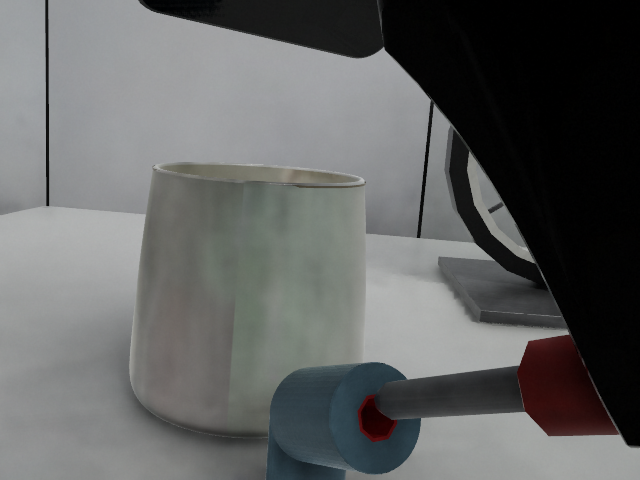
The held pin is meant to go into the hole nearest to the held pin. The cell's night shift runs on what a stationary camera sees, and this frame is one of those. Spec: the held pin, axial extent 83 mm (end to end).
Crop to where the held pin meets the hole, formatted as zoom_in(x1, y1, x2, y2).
zoom_in(310, 300, 490, 480)
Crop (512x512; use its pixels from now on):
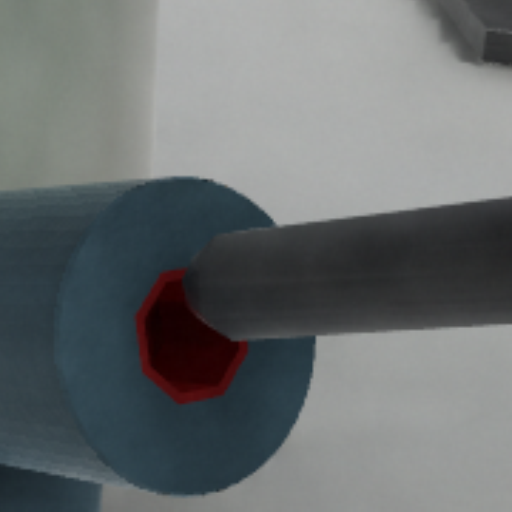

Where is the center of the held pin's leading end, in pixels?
(205, 287)

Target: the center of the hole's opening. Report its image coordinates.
(192, 333)

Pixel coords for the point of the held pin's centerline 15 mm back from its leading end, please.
(339, 275)

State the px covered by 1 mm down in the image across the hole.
12.7

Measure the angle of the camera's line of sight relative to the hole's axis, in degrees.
33

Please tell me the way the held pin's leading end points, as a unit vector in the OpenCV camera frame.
[-0.58, 0.25, 0.77]

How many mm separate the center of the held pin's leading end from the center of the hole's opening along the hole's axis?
4.1 mm

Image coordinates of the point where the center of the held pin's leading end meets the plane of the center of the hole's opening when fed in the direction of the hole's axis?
(177, 287)

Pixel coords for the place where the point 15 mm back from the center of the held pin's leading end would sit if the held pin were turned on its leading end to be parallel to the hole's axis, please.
(321, 289)

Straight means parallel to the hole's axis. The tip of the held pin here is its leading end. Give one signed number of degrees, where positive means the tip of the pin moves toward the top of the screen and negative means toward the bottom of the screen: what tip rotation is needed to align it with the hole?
4

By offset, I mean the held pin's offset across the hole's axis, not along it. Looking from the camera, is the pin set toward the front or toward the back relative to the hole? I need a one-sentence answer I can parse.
It is set toward the front.

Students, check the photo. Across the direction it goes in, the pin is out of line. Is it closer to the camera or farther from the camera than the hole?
Closer

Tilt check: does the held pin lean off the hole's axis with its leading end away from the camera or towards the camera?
Towards

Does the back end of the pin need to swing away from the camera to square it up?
No
